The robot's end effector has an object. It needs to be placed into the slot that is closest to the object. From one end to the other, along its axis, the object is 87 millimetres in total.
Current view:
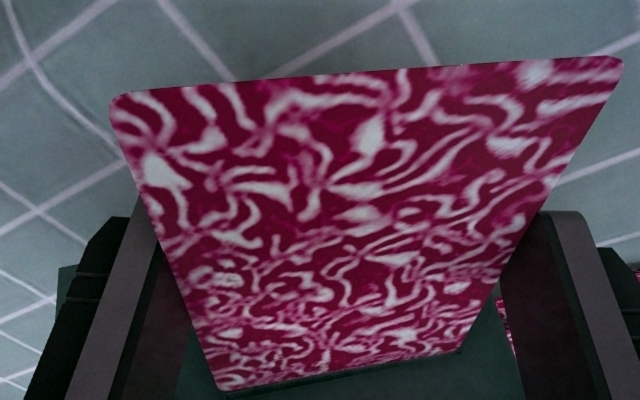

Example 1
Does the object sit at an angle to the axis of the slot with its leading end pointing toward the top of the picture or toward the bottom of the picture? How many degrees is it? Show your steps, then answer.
Leading end at [341, 370]
50 mm back along its center line: [355, 257]
If it were straight, that would be at [328, 304]
The difference has a component of 47.7 px toward the top of the picture
At about 6.13 px/mm, that's 47.7 / 6.13 = 7.8 mm
Its tail end leans asin(7.8 / 50) = 9° that way, so its leading end points toward the bottom of the picture
Answer: down, 9°
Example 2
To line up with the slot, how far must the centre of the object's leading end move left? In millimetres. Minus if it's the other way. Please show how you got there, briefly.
Leading end at [341, 370], slot at [343, 373]
Gap along the axis ≈ 3.6 mm
Pushed straight in, it lands at [341, 373]
Its miss has a component of 1.7 px left
Scale that way ≈ 4.16 px/mm
Offset = 1.7 / 4.16 = 0.4 mm
Answer: -0.4
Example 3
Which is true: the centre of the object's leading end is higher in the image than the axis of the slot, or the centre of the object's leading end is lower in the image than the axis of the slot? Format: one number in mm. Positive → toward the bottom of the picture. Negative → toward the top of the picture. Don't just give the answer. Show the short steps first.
Leading end at [341, 370], slot at [343, 373]
Gap along the axis ≈ 3.6 mm
Pushed straight in, it lands at [341, 373]
Its miss has a component of 0.5 px toward the bottom of the picture
Scale that way ≈ 4.31 px/mm
Offset = 0.5 / 4.31 = 0.1 mm
Answer: 0.1
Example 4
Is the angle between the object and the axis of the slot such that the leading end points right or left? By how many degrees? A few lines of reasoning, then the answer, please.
Leading end at [341, 370]
50 mm back along its center line: [355, 257]
If it were straight, that would be at [328, 304]
The difference has a component of 28.2 px right
At about 6.46 px/mm, that's 28.2 / 6.46 = 4.4 mm
Its tail end leans asin(4.4 / 50) = 5° that way, so its leading end points left
Answer: left, 5°
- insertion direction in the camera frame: [0.07, 0.48, 0.87]
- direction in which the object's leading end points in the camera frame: [-0.01, 0.62, 0.79]
